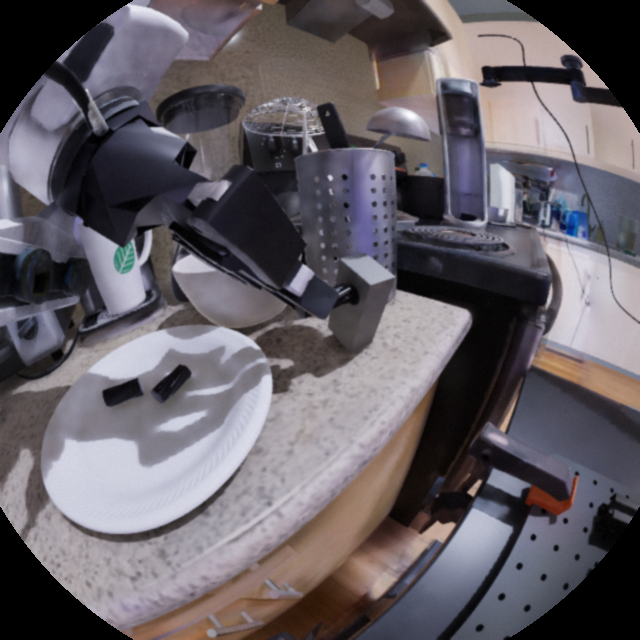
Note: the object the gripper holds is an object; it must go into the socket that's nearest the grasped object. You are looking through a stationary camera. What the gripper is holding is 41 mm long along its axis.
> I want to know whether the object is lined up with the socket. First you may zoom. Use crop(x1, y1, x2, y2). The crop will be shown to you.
crop(290, 250, 390, 350)
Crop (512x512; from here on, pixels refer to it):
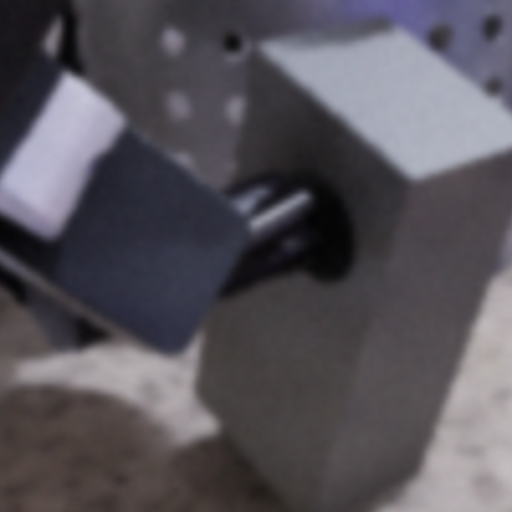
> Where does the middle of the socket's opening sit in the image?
(314, 226)
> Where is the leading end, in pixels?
(289, 219)
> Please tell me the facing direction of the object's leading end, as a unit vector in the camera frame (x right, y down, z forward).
[0.84, -0.32, 0.44]
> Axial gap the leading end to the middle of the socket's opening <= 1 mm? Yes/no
no
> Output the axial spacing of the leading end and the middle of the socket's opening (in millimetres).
4 mm
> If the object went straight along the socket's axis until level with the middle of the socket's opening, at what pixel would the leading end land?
(312, 212)
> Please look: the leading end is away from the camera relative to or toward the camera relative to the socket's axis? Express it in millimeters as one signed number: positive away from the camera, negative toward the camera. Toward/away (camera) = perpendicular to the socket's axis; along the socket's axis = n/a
-1
